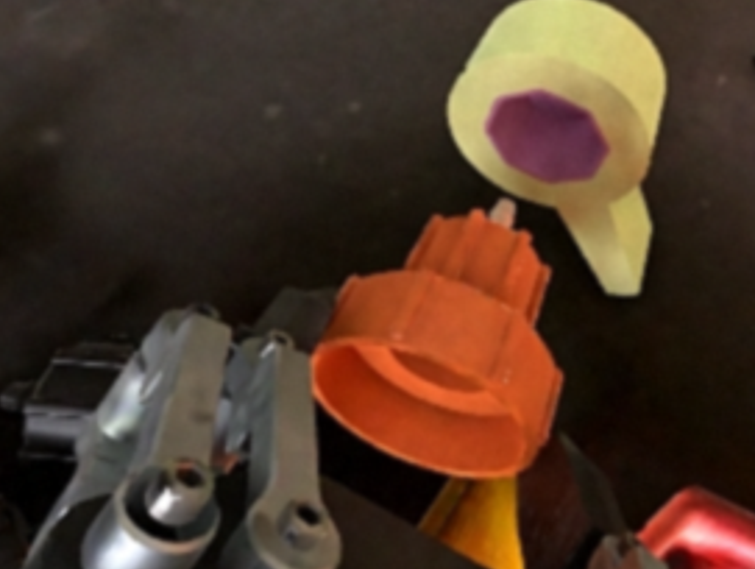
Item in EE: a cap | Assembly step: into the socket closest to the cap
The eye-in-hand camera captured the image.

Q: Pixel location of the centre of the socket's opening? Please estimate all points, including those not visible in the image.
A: (545, 139)
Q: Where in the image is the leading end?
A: (507, 205)
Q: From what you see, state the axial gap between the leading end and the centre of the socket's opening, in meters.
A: 0.0293 m
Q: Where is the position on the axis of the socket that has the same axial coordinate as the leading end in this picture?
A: (520, 201)
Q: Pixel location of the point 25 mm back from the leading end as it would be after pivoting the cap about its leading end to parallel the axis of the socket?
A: (480, 268)
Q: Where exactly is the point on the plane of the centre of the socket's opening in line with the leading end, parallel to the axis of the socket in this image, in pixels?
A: (532, 144)
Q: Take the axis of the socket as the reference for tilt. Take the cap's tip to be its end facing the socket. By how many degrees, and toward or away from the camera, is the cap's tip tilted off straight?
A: 4 degrees, away from the camera.
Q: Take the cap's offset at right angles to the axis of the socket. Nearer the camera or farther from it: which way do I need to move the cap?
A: Nearer the camera.
